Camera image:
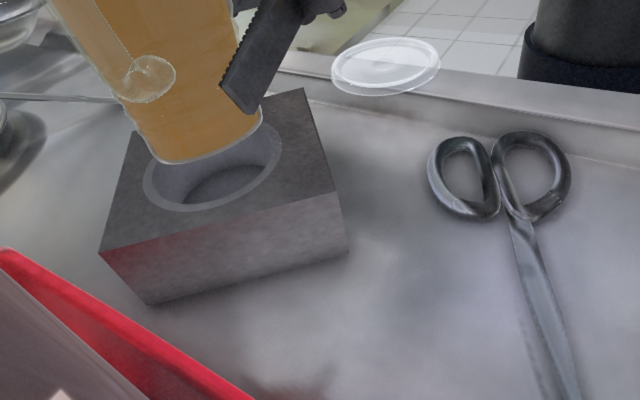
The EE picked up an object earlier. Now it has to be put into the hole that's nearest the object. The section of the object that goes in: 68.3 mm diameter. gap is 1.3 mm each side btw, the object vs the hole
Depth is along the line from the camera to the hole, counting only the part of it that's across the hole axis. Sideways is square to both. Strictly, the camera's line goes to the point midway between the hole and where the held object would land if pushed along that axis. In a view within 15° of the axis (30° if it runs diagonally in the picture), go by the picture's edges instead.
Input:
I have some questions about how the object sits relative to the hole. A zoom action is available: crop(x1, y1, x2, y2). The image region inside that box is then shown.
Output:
crop(0, 0, 360, 360)
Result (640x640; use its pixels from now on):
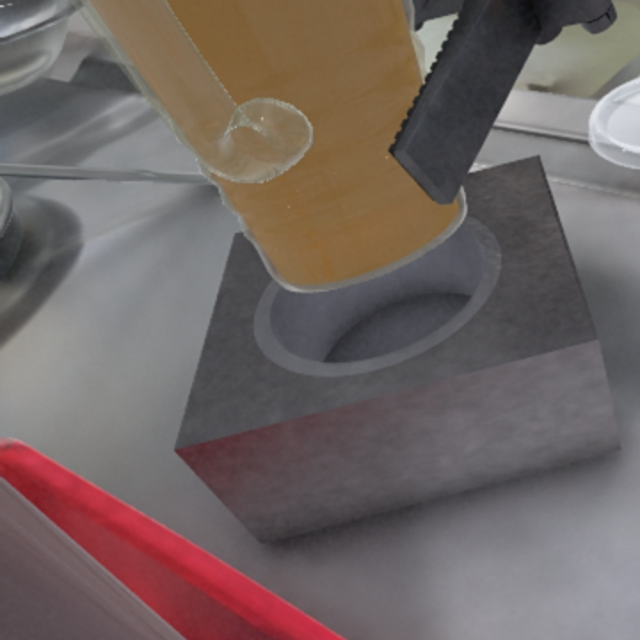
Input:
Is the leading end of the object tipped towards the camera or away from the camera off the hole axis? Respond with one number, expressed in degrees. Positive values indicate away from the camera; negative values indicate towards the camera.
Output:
-13
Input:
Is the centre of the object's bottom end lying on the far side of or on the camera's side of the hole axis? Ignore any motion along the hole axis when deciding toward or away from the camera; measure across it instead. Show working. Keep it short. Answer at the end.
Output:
Leading end at (374, 243), hole at (377, 282)
Gap along the axis ≈ 8.8 mm
Pushed straight in, it lands at (384, 265)
Its miss has a component of 13.3 px away from the camera
Scale that way ≈ 1.73 px/mm
Offset = 13.3 / 1.73 = 7.7 mm
Answer: far side
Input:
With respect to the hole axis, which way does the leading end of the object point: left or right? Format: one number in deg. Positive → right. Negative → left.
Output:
0
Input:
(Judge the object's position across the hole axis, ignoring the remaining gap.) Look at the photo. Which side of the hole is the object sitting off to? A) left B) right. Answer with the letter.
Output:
B
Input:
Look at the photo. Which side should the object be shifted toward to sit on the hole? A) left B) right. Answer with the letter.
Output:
A
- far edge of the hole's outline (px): (354, 230)
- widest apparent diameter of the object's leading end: 201 px
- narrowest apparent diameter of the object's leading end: 65 px
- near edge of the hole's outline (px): (406, 346)
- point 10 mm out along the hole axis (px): (366, 257)
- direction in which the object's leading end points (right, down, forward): [0.27, 0.80, 0.53]
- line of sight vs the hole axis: 56°
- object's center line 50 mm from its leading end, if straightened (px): (307, 95)
